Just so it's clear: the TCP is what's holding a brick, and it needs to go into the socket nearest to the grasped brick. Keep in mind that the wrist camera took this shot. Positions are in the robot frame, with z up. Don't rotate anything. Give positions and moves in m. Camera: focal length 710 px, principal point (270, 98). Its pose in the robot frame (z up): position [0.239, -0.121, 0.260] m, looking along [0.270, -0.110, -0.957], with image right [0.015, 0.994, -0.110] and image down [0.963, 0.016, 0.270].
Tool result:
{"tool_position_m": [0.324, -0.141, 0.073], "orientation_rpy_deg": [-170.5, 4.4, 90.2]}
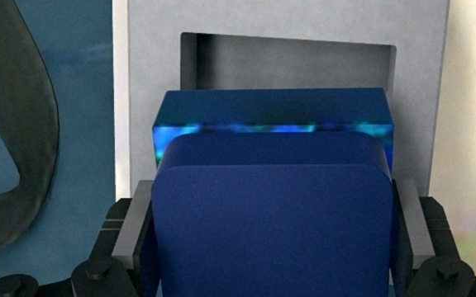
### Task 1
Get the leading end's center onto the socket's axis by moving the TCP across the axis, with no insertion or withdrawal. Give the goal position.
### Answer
[0.314, -0.140, 0.073]
